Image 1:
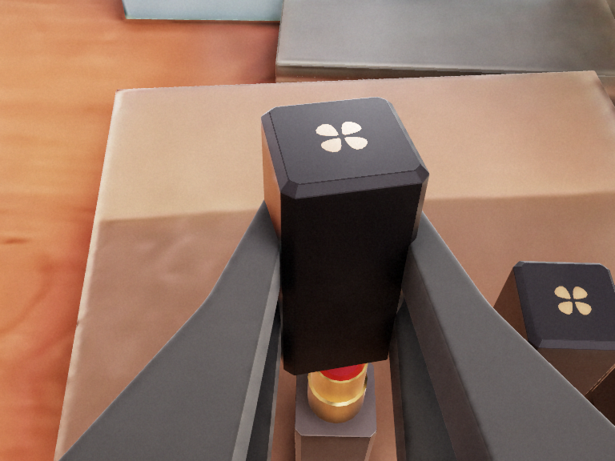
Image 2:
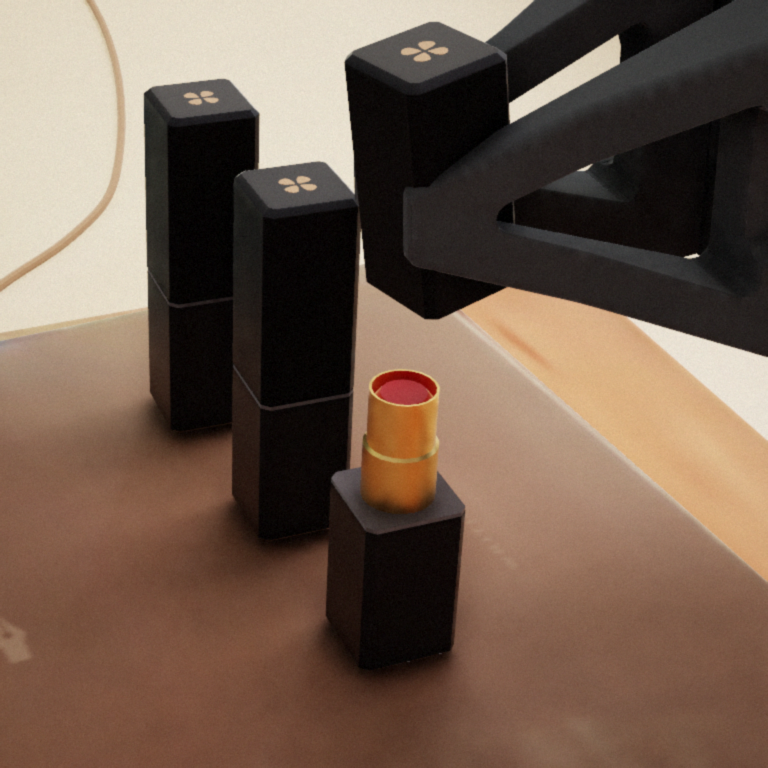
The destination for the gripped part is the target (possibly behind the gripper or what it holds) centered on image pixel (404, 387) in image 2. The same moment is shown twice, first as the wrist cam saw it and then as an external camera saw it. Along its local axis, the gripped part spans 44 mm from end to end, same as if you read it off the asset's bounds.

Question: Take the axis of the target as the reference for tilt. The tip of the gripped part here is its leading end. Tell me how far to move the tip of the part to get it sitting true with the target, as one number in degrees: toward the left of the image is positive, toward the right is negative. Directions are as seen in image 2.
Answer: 7°
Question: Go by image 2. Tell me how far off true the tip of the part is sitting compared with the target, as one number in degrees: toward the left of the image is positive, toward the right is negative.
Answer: -7°
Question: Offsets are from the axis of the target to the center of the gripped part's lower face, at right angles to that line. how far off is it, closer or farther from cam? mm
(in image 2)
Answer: closer, 1 mm
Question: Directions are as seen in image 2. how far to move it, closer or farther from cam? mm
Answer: farther, 1 mm
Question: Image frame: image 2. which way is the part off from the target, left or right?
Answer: right
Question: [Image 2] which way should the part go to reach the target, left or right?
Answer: left
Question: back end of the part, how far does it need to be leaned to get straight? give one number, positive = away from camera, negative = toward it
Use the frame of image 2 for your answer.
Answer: +3°
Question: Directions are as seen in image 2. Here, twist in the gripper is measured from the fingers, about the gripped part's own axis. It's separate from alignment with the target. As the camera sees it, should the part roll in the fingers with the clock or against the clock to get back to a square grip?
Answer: with the clock
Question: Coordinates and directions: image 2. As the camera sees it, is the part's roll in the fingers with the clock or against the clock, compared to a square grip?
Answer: against the clock
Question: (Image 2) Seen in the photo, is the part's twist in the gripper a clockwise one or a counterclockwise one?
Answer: It's a counterclockwise twist.
